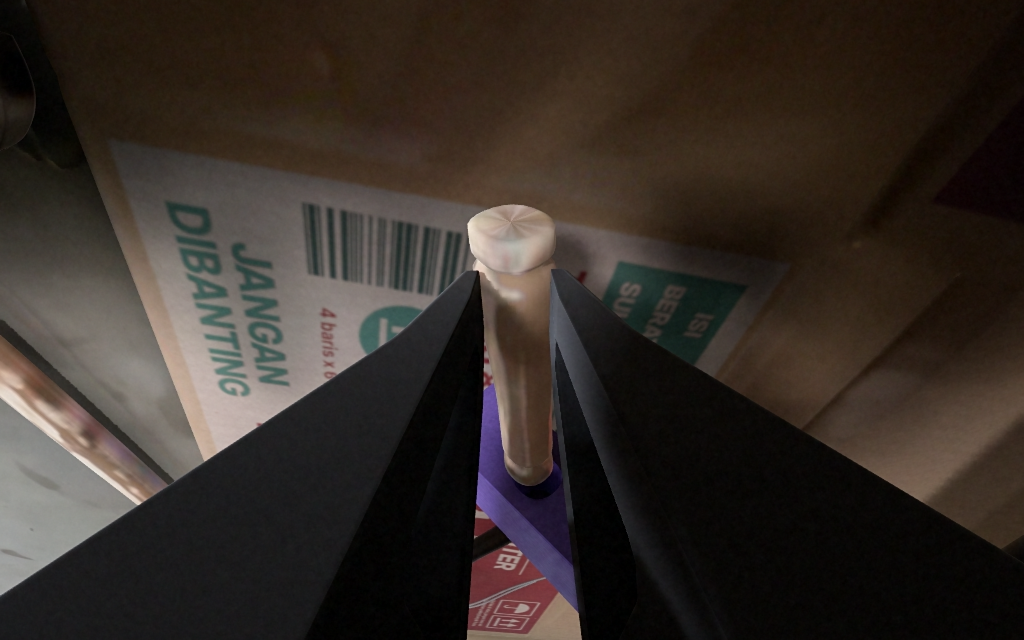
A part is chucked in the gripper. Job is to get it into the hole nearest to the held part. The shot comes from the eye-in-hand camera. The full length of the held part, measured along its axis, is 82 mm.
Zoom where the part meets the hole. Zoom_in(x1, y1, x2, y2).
zoom_in(430, 300, 630, 500)
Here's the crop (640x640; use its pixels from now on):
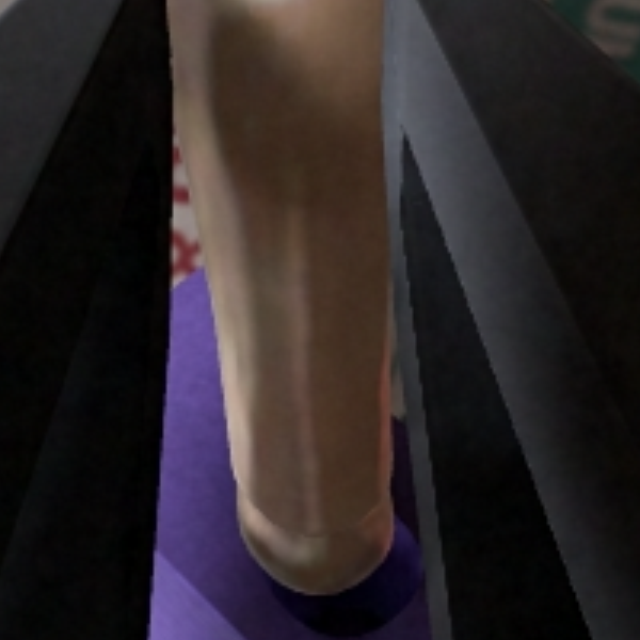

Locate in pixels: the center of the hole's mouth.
(340, 559)

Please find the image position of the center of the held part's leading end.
(315, 525)

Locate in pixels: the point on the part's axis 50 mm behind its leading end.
(287, 145)

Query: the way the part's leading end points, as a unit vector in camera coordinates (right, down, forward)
[0.07, 0.76, 0.64]

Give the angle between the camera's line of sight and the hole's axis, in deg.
31.0°

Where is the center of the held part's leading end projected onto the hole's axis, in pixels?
(339, 548)

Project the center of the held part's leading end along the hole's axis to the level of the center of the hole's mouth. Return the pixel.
(317, 536)

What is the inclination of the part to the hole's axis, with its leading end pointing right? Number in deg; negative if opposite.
-1.2

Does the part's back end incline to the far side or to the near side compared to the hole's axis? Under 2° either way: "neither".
neither

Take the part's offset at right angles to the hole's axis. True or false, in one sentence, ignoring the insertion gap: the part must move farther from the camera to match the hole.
False, it must not move farther from the camera.
